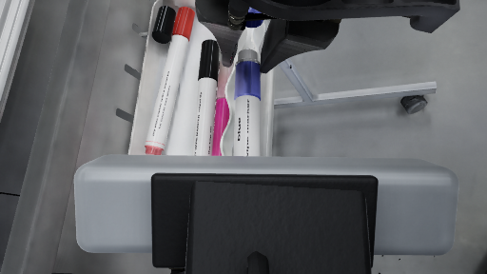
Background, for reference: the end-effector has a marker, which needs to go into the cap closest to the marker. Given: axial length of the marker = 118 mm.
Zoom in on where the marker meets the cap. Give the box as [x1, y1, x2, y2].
[200, 0, 330, 130]
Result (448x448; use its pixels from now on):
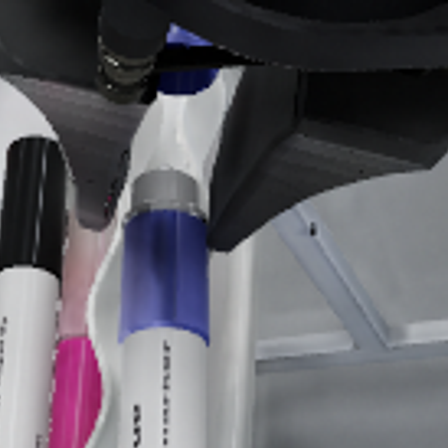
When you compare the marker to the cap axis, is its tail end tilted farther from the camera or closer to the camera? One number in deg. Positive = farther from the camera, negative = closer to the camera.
7
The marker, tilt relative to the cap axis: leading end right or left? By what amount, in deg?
left, 5 degrees
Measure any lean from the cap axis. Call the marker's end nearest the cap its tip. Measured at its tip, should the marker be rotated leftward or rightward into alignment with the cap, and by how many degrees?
Rightward, 5°
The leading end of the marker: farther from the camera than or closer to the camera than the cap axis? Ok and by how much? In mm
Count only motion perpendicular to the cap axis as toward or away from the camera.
farther, 3 mm
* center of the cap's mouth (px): (176, 70)
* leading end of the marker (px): (165, 165)
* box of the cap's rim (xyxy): [140, 43, 212, 95]
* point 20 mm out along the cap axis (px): (167, 147)
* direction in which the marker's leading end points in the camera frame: [0.02, -0.95, 0.30]
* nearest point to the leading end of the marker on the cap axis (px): (166, 155)
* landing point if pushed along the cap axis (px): (175, 81)
